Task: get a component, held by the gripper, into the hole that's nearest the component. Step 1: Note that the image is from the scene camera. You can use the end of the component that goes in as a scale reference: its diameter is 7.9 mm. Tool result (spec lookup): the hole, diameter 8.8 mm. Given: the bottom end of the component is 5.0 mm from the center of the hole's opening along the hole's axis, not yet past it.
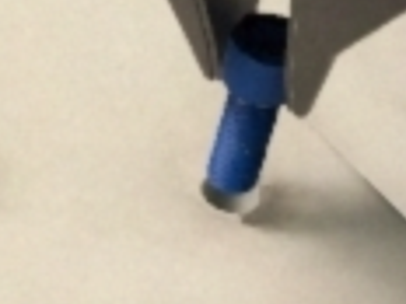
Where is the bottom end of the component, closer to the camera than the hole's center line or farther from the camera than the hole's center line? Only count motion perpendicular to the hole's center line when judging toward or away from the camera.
Closer
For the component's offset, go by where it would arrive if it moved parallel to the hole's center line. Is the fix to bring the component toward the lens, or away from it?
Away from the lens, 2 mm.
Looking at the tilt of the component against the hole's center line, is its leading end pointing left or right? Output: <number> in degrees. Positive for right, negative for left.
0
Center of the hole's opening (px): (230, 192)
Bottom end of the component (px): (232, 176)
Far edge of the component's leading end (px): (237, 159)
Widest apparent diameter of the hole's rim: 58 px
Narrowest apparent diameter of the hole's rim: 38 px
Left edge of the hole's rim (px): (202, 183)
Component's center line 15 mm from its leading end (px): (253, 104)
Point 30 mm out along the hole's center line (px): (274, 44)
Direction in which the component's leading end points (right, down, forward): [-0.17, 0.74, 0.66]
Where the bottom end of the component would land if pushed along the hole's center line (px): (224, 200)
